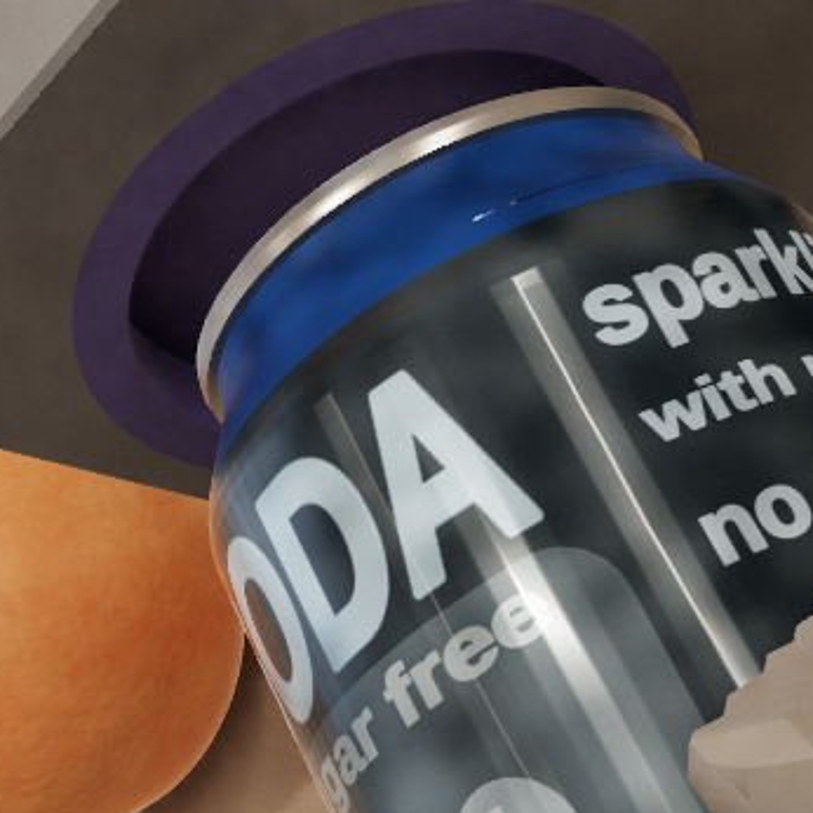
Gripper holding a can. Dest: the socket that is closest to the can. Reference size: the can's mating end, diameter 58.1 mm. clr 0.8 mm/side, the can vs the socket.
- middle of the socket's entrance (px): (401, 270)
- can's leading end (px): (451, 274)
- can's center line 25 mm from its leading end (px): (564, 483)
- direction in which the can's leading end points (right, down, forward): [-0.44, -0.85, 0.30]
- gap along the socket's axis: 11.7 mm
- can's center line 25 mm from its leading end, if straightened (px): (549, 470)
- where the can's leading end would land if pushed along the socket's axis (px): (410, 191)
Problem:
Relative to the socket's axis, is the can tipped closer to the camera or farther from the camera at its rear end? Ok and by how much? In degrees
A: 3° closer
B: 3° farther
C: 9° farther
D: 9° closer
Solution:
C
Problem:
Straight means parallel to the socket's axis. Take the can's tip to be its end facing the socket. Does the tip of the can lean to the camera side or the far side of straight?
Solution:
It leans to the camera side, by 9°.
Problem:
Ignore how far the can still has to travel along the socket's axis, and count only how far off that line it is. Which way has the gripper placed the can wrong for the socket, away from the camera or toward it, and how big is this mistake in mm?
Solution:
Toward the camera, 11.1 mm.
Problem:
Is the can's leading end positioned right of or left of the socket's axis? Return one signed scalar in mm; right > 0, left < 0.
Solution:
4.6
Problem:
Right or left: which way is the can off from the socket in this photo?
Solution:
It's off to the right.
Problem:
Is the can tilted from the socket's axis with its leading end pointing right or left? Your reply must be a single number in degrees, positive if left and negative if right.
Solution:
2
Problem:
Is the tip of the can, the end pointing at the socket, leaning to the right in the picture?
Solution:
No
